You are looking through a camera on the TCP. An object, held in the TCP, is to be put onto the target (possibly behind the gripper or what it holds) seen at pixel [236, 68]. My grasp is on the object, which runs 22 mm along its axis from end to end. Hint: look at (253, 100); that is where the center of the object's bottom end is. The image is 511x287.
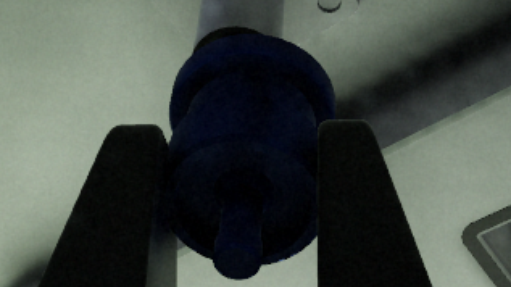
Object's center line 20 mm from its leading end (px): (238, 248)
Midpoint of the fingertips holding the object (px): (229, 144)
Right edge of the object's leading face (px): (335, 108)
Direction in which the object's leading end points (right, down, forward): [0.12, -0.52, 0.85]
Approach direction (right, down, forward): [0.11, -0.52, 0.85]
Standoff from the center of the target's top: 5 mm
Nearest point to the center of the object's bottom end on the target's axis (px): (233, 100)
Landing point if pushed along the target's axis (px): (255, 68)
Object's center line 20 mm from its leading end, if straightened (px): (242, 249)
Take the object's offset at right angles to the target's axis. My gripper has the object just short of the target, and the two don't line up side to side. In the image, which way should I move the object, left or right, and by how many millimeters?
Left, 2 mm
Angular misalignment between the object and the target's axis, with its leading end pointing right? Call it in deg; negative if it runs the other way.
1
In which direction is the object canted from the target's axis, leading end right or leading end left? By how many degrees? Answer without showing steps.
Right, 1 deg
